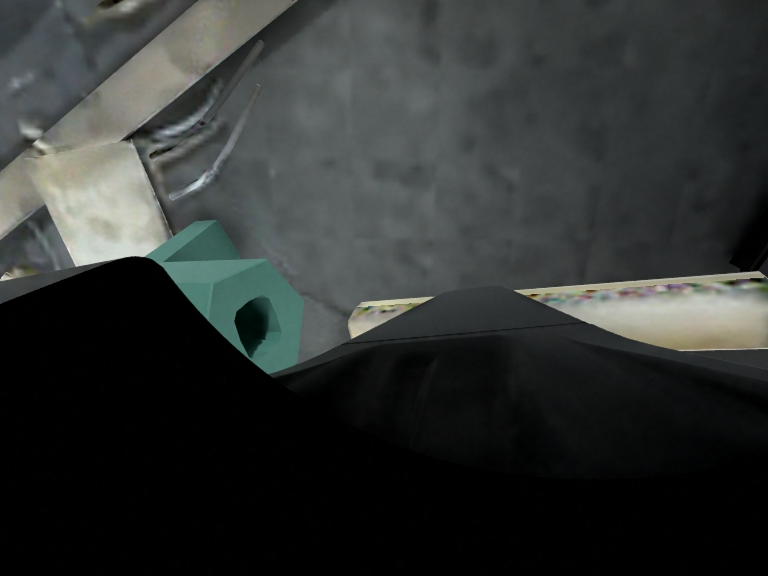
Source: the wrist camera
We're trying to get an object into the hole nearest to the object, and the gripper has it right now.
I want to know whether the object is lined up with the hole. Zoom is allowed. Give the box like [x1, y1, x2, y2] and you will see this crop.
[200, 250, 400, 450]
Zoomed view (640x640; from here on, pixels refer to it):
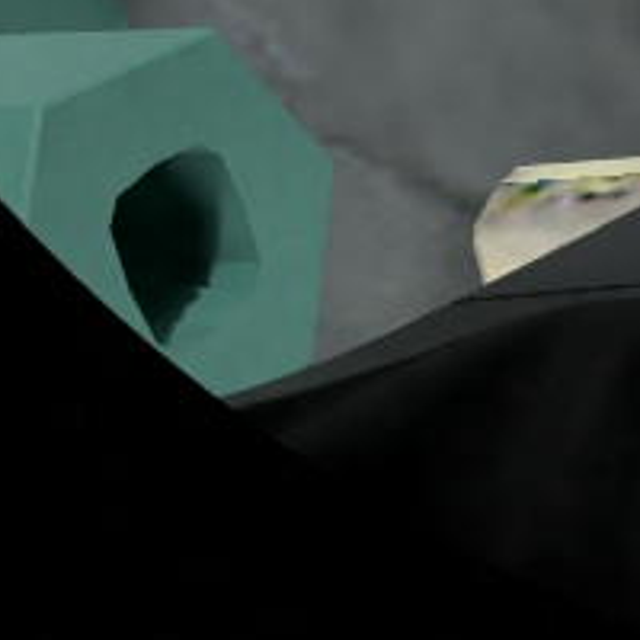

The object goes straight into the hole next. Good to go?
No. Swing the object's tail end 6 degrees toward the bottom of the picture and 9 degrees to the near side, pivoting on its leading end. Shift the object 1.1 mm toward the bottom of the picture and 7.7 mm to the near side. Then slide it straight in.

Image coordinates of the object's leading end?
(502, 257)

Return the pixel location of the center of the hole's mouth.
(189, 247)

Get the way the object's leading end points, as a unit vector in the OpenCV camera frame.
[-0.91, 0.08, 0.41]

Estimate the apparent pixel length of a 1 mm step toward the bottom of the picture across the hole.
14.5

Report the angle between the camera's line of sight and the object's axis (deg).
62 degrees

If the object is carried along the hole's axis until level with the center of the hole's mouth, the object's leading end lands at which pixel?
(271, 239)

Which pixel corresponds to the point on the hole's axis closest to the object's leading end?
(425, 267)
